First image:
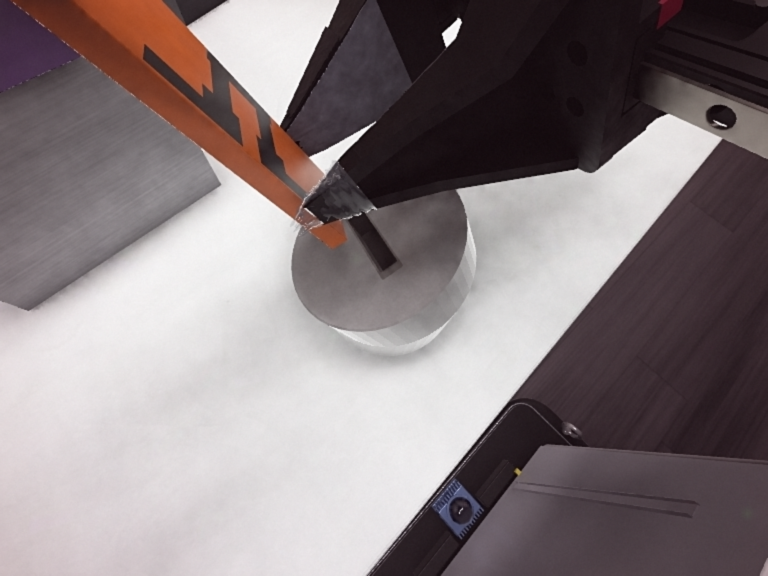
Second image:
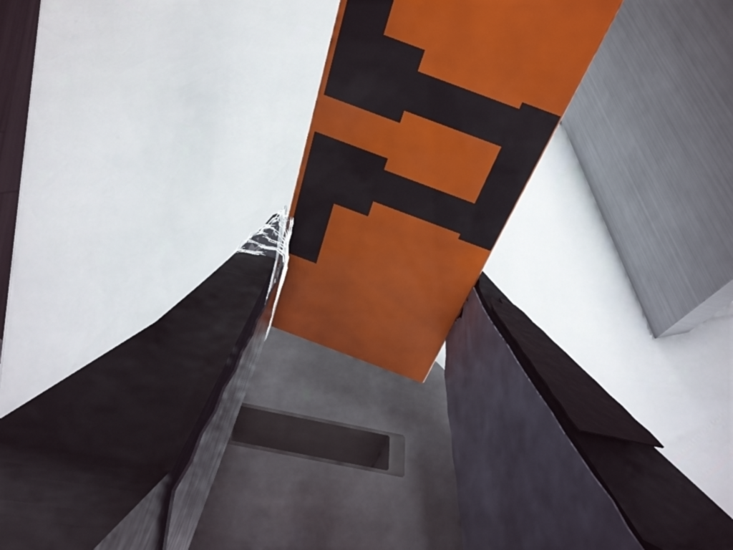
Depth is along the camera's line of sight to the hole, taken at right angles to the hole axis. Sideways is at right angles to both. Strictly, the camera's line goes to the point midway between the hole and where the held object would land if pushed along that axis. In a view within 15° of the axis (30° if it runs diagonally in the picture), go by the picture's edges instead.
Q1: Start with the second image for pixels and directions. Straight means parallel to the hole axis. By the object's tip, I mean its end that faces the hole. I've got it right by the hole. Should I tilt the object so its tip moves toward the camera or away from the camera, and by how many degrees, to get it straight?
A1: Tip away from the camera, 4.6°
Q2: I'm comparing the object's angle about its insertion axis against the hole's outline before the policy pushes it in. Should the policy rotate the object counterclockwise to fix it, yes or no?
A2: Yes.
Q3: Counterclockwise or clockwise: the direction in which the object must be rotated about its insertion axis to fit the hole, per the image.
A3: counterclockwise
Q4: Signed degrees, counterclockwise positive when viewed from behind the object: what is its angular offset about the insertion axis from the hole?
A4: -10.9
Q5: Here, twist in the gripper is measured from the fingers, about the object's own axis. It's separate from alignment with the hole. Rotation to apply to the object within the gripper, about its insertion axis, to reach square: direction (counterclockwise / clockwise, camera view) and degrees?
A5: counterclockwise, 13.5°
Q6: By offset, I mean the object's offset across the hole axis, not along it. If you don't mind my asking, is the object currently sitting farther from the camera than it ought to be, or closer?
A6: farther
